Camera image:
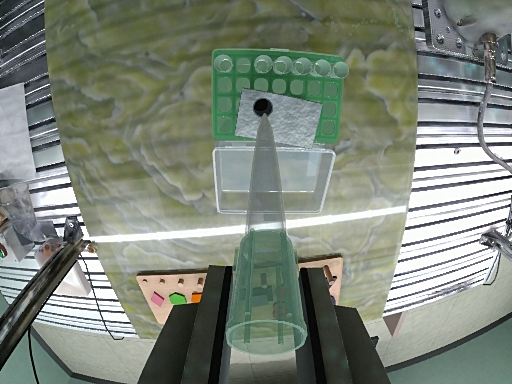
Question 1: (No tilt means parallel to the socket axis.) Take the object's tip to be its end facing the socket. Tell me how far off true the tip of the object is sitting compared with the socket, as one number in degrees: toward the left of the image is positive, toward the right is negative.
-3°
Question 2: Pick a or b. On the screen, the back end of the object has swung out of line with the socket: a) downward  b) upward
a
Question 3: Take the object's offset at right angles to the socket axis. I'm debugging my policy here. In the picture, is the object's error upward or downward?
Downward
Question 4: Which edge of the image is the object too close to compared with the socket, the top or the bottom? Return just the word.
bottom
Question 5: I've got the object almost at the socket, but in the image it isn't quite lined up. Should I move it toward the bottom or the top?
top
